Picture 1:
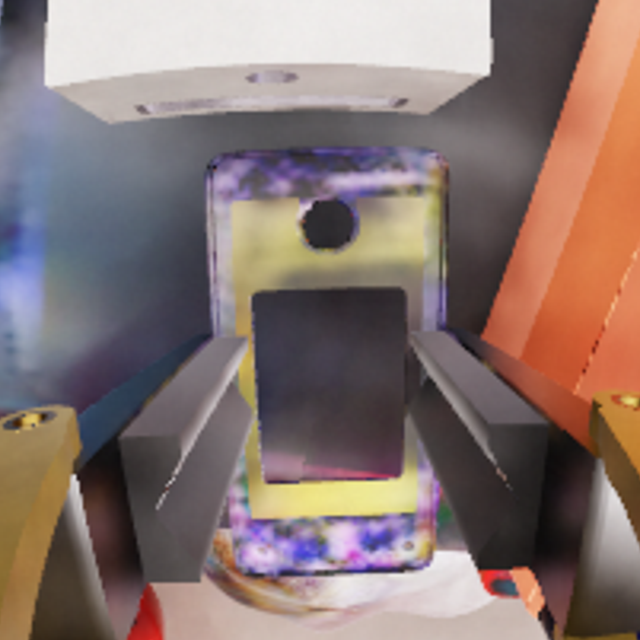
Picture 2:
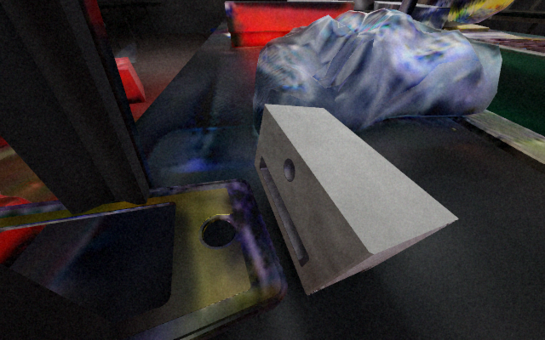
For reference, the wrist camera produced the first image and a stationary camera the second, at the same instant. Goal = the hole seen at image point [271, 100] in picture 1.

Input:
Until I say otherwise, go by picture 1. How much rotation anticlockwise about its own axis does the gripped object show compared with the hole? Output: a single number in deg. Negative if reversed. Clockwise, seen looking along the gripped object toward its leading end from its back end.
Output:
4.7
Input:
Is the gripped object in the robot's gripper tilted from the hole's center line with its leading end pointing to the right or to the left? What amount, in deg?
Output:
Left, 0.8°
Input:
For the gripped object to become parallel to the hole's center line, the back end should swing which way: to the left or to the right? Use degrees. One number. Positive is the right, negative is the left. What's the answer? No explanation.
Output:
-0.8
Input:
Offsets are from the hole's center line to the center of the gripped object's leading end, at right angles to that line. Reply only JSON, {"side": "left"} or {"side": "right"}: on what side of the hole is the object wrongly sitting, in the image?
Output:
{"side": "right"}
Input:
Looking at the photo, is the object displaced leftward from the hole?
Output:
No
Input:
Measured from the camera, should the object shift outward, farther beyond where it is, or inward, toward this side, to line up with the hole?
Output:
Outward
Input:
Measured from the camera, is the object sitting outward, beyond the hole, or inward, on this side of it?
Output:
Inward
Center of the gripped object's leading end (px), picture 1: (327, 148)
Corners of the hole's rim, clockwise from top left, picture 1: (143, 105), (400, 98), (392, 106), (151, 113)
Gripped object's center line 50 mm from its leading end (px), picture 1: (330, 369)
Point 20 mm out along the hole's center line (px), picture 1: (271, 187)
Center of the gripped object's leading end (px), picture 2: (263, 224)
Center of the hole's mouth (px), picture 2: (277, 200)
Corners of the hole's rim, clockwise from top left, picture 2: (262, 158), (306, 252), (299, 261), (260, 169)
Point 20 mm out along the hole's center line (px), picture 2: (236, 207)
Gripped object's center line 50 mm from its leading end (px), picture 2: (99, 264)
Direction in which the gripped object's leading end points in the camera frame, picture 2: [0.91, -0.10, 0.39]
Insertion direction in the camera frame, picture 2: [0.92, -0.09, 0.38]
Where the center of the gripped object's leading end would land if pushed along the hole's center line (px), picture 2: (288, 218)
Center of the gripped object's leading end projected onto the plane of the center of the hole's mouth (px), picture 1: (327, 97)
